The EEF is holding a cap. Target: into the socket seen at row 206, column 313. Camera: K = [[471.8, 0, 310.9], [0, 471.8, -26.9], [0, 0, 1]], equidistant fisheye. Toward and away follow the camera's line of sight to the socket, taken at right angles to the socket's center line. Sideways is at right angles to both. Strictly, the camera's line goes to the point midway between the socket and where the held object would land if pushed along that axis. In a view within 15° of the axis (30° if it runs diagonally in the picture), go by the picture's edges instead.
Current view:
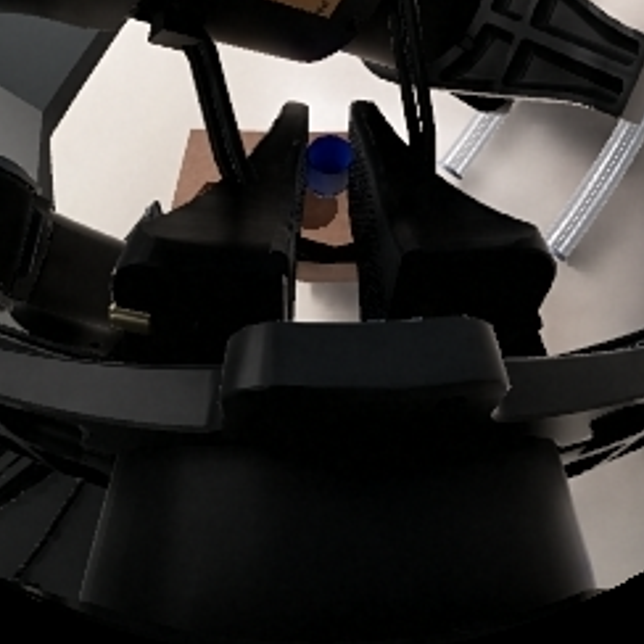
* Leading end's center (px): [327, 182]
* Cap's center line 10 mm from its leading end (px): [329, 165]
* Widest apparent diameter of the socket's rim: 48 px
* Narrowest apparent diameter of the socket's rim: 44 px
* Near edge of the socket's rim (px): [325, 225]
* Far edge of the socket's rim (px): [301, 188]
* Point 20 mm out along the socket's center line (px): [300, 189]
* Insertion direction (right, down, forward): [0.21, 0.70, 0.68]
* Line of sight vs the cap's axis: 26°
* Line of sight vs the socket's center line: 21°
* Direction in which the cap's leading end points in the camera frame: [-0.02, 0.78, 0.62]

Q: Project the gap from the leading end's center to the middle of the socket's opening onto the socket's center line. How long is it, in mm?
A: Can't tell exactly at this size: about 38 to 57 mm. A closer look would help.
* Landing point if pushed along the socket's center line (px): [348, 220]

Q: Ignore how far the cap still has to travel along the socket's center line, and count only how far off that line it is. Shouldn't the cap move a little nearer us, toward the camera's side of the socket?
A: No

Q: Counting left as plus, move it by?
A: 7.8 mm

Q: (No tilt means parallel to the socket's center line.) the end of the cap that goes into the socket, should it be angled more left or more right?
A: right
